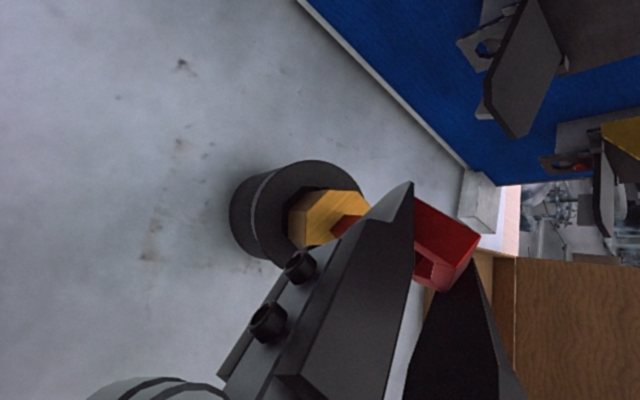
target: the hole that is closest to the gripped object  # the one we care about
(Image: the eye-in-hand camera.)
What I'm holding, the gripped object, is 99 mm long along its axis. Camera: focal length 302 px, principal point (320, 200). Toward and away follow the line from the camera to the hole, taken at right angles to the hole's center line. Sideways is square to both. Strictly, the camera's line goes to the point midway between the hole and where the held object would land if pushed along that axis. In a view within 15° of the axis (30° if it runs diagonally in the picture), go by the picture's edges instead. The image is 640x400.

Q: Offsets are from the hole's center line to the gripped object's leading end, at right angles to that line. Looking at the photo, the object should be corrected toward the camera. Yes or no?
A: Yes
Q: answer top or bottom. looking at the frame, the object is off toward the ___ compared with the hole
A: bottom
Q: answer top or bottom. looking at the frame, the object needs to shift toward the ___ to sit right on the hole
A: top
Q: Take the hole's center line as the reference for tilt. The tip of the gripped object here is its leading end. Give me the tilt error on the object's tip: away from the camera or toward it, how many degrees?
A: Toward the camera, 1.5°
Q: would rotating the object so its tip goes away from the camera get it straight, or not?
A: yes
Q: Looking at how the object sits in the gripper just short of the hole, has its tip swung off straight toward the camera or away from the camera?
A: Its tip has swung 1.5° toward the camera.
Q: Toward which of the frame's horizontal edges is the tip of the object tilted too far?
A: Toward the bottom edge
